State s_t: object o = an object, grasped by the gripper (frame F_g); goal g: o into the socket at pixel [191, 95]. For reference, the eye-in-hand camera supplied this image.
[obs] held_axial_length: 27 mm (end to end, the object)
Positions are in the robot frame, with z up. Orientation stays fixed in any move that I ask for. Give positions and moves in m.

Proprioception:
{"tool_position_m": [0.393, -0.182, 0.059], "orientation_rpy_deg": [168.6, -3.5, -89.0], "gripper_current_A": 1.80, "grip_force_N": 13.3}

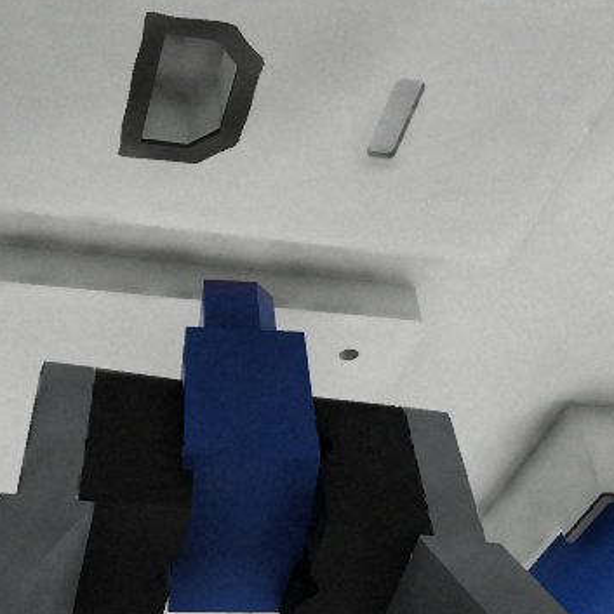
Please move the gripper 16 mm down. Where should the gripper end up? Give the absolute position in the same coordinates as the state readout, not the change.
[0.393, -0.182, 0.043]

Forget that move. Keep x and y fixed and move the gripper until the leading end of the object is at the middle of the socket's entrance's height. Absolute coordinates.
[0.393, -0.182, 0.030]
